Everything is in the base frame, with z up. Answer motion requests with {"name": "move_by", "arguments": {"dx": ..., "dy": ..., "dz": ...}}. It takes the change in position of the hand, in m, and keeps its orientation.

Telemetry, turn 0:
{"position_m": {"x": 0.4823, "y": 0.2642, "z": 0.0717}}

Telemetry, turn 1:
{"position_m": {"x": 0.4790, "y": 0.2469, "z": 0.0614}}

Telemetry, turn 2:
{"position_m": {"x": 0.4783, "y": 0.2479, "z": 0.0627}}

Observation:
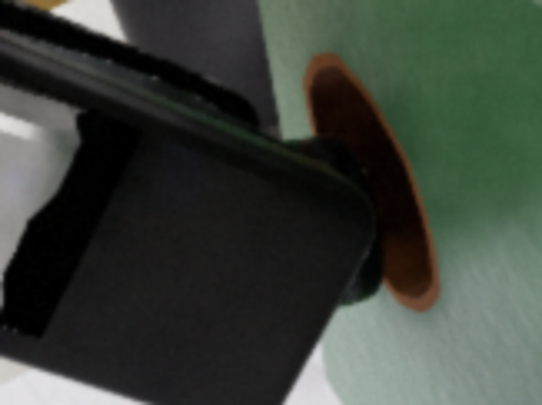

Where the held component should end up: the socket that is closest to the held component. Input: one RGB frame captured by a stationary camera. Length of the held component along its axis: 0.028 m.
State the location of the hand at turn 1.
{"x": 0.4790, "y": 0.2469, "z": 0.0614}
